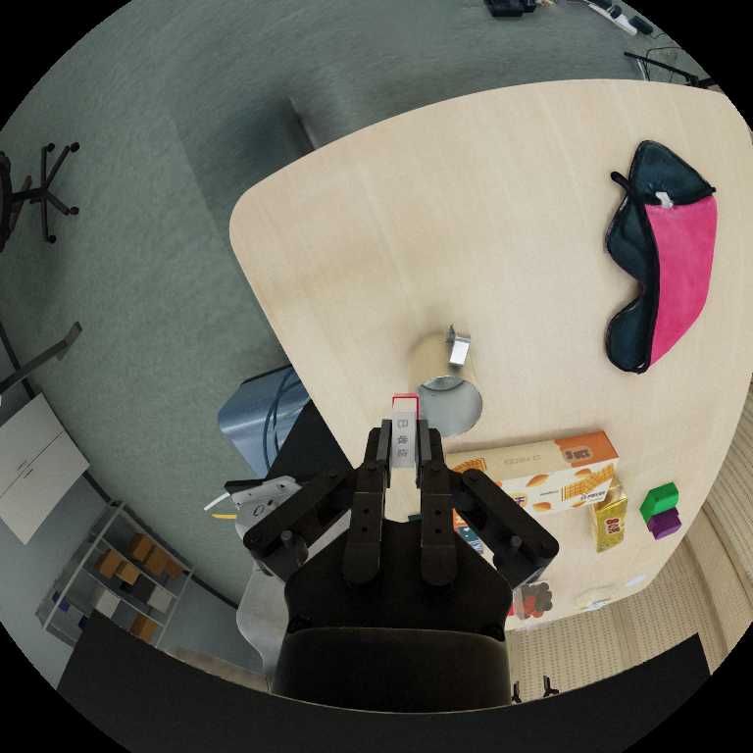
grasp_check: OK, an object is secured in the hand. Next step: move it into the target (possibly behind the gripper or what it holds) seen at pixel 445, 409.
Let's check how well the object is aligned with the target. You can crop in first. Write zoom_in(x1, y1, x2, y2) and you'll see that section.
zoom_in(260, 300, 540, 580)
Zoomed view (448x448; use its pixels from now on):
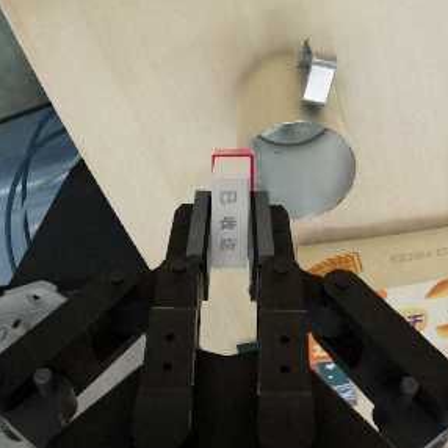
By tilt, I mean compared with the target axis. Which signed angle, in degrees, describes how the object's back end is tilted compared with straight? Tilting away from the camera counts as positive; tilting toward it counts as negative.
-26°
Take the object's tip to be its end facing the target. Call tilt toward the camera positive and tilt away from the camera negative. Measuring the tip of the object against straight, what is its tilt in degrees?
-26°
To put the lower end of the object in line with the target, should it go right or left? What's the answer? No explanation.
right
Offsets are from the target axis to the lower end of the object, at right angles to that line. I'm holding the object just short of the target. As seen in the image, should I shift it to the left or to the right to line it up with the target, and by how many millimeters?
To the right, 30.7 mm
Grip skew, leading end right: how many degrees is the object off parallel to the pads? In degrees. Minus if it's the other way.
+1
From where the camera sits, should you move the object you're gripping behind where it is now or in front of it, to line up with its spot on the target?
Behind
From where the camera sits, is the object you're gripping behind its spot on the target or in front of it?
In front
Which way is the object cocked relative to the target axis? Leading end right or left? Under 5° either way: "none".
none
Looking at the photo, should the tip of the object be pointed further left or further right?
It should be pointed further right.
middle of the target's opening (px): x=296, y=174
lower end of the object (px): x=233, y=188
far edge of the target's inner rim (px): x=294, y=219
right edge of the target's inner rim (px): x=354, y=173
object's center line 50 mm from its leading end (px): x=231, y=214
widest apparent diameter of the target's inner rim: 117 px
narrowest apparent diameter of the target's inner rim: 96 px
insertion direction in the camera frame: [0.13, -0.49, 0.86]
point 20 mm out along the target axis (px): x=298, y=199
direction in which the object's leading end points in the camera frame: [0.12, -0.06, 0.99]
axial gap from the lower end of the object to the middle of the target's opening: 21.2 mm
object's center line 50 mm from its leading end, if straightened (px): x=226, y=265
